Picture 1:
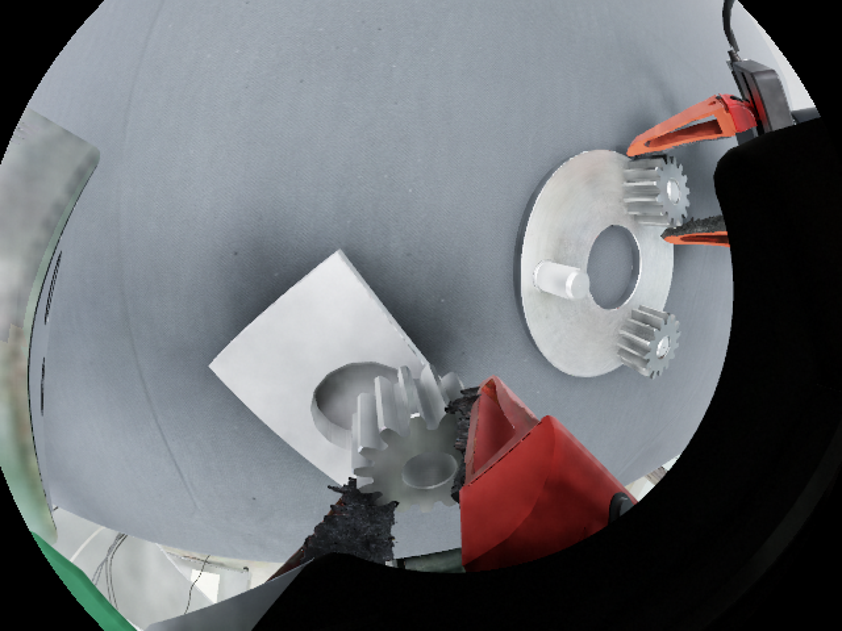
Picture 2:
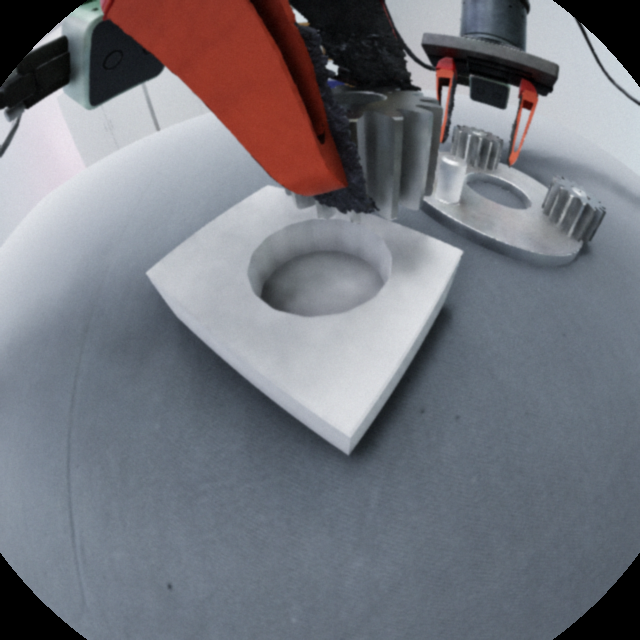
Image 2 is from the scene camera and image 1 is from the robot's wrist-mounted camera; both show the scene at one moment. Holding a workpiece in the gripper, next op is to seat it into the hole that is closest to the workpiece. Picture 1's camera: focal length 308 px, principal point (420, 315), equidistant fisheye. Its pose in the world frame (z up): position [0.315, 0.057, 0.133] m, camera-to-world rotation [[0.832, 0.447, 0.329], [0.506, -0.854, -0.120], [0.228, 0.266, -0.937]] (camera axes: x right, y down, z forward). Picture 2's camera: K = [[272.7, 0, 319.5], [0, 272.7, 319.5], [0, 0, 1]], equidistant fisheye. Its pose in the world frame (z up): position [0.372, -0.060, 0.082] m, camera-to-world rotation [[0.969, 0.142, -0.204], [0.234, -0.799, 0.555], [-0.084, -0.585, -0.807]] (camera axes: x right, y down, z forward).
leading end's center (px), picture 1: (415, 417)
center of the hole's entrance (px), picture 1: (365, 410)
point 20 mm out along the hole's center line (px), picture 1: (369, 441)
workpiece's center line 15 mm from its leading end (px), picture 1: (423, 447)
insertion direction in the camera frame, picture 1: [-0.23, -0.27, 0.94]
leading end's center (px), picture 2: (358, 179)
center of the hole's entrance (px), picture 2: (318, 257)
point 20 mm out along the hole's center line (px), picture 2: (311, 199)
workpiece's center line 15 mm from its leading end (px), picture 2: (356, 132)
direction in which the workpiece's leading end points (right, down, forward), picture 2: [0.12, 0.52, 0.85]
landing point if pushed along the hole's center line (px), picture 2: (358, 231)
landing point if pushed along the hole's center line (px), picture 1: (405, 390)
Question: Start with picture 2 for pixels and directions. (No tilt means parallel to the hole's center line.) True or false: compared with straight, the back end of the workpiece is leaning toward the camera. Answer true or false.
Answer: true
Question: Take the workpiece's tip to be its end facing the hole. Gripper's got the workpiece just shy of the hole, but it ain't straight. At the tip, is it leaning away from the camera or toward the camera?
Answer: Away
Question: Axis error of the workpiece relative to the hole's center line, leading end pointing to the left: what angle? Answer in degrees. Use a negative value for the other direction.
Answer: -2
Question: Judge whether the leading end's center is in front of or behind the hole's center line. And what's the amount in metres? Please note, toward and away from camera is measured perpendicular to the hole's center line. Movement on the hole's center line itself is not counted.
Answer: 0.0125 m behind
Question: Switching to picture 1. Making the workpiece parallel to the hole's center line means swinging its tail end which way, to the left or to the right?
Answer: right
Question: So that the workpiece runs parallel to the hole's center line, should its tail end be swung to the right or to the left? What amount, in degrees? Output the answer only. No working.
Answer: 4 degrees right
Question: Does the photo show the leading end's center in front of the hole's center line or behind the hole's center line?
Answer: in front
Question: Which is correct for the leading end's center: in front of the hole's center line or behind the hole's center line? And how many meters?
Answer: 0.0051 m in front
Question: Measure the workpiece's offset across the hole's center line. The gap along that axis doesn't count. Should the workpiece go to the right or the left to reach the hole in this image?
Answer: The left
